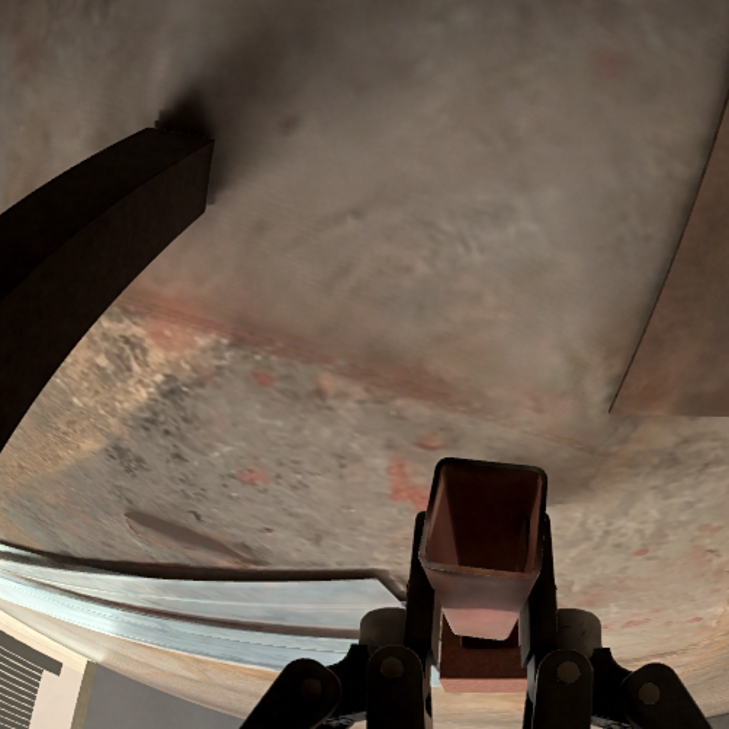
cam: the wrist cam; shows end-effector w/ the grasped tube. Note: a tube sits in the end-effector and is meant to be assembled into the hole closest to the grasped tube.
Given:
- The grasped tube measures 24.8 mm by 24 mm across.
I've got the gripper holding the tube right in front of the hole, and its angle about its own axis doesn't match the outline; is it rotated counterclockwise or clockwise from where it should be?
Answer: It's rotated 7.1° clockwise from where it should be.
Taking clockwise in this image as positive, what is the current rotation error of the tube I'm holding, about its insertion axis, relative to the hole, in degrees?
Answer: +7.1°
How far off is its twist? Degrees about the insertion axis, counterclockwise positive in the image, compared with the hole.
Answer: -7.1
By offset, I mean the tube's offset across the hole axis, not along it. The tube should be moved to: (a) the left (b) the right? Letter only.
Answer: b
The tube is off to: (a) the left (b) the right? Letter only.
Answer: a
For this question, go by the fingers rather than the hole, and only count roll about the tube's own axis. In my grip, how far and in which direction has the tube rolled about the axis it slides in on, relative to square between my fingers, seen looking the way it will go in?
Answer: 6.4° clockwise
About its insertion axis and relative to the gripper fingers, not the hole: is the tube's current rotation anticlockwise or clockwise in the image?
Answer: clockwise
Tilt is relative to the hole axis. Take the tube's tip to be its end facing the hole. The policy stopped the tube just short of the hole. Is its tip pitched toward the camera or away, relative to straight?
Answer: Its tip is pitched away from the camera.
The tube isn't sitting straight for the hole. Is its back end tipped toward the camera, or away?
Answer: Toward
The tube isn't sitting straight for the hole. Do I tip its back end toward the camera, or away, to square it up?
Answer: Away
